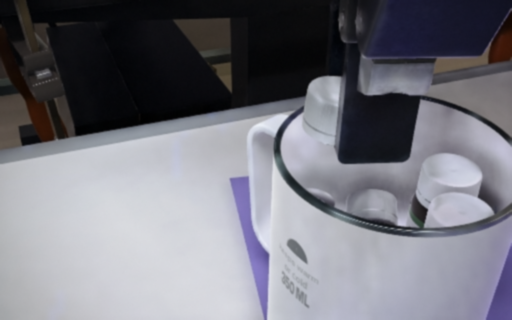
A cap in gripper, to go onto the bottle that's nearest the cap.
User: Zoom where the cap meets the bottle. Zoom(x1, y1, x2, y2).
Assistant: zoom(210, 70, 420, 280)
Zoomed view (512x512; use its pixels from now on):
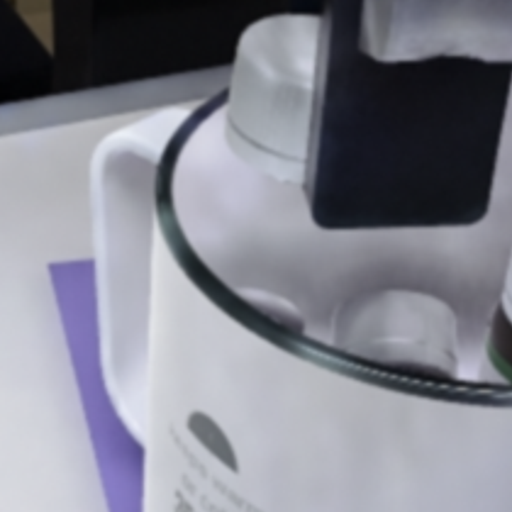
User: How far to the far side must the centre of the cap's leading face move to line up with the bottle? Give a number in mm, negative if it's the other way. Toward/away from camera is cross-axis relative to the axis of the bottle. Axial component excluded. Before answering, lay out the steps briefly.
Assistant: Lower end at (307, 143), bottle at (248, 321)
Gap along the axis ≈ 35.3 mm
Pushed straight on, it lands at (285, 356)
Its miss has a component of 30.6 px to the near side
Scale that way ≈ 4.4 px/mm
Offset = 30.6 / 4.4 = 7.0 mm
Final answer: 7.0
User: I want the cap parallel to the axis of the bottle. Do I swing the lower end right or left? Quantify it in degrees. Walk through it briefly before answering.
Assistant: Lower end at (307, 143)
10 mm back along its center line: (320, 74)
If it were straight, that would be at (315, 74)
The difference has a component of 5.3 px right
At about 8.15 px/mm, that's 5.3 / 8.15 = 0.7 mm
Its back end leans asin(0.7 / 10) = 4° that way, so its lower end points left
Final answer: right, 4°
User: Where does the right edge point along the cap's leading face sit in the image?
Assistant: (392, 155)
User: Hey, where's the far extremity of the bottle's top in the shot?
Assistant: (252, 288)
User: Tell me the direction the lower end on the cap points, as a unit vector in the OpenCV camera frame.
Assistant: [-0.08, 0.83, 0.56]
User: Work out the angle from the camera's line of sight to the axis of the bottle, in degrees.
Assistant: 52°
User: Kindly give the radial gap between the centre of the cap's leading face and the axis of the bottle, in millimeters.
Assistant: 9.0 mm
